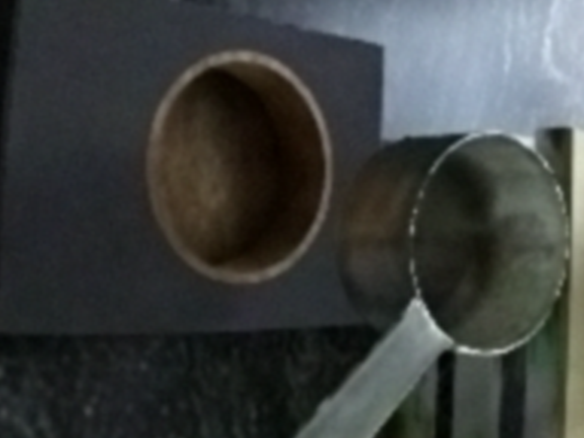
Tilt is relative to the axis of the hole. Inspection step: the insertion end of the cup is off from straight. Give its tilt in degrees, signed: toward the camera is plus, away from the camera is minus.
-7°

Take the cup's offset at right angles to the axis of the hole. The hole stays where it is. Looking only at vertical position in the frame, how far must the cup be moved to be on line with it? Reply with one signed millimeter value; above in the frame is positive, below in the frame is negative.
+14.1 mm

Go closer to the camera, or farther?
Closer.
